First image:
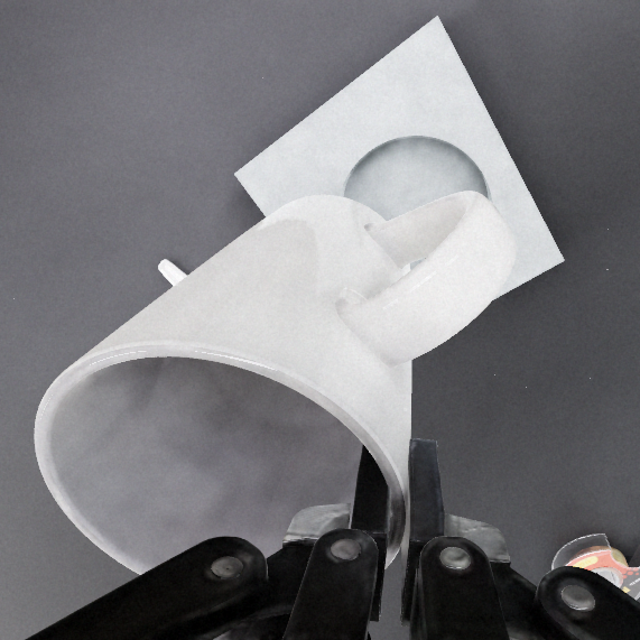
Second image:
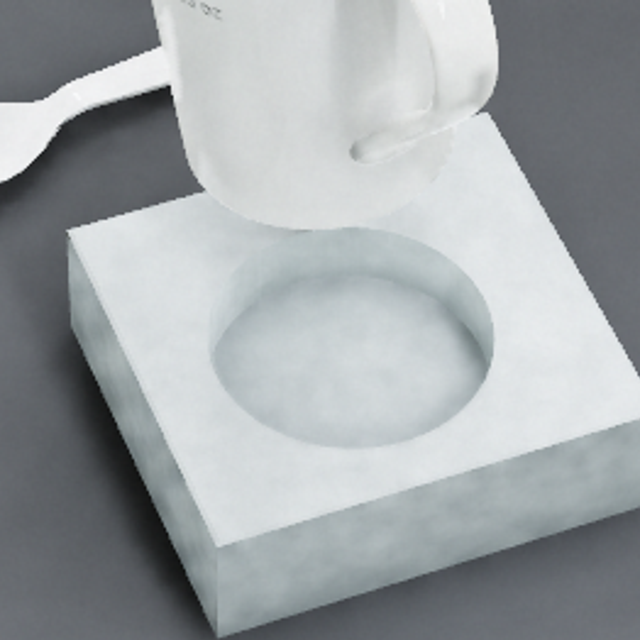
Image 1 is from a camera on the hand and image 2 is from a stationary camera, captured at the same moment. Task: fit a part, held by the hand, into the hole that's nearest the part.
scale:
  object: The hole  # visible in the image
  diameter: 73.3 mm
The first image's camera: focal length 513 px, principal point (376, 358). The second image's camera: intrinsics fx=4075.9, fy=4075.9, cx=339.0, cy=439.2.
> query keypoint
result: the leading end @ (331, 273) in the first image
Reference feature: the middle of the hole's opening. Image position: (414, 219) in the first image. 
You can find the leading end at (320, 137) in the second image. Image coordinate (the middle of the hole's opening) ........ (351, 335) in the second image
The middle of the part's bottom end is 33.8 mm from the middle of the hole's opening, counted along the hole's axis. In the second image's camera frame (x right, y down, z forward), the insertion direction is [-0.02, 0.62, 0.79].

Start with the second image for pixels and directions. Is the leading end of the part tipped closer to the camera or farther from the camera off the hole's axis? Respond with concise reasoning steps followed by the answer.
Leading end at (320, 137)
30 mm back along its center line: (313, 49)
If it were straight, that would be at (322, 55)
The difference has a component of 5.8 px farther from the camera
At about 2.93 px/mm, that's 5.8 / 2.93 = 2.0 mm
Its rear end leans asin(2.0 / 30) = 4° that way, so its leading end points closer to the camera
So: closer
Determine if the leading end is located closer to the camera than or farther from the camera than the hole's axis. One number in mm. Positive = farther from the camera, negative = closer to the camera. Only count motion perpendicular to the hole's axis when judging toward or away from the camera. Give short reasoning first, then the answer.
The second image: leading end at (320, 137), hole at (351, 335)
The first image: leading end at (331, 273), hole at (414, 219)
Let g be the gap along the axis, d the offset away from the second image's camera, and s the offset to the right in the second image
s ≈ -9.5 mm
In the second image it looks 50.0 mm out along the axis: 0.64 g + 0.77 d + 0.01 s = 50.0
In the first image it looks -34.2 mm across the axis (right is positive): -0.98 d - 0.21 s = -34.2
Solving: g = 33.8 mm, d = 36.9 mm
So: +36.9
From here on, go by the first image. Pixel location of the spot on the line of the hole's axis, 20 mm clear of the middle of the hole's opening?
(413, 230)
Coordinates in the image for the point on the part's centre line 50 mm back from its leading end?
(303, 331)
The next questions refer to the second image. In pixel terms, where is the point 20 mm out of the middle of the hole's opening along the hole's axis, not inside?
(353, 284)
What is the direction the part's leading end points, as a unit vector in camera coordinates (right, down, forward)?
[0.05, 0.67, 0.74]
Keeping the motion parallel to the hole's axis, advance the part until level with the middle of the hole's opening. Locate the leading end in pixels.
(317, 225)
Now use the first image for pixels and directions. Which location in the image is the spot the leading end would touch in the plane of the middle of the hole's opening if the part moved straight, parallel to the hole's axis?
(342, 251)
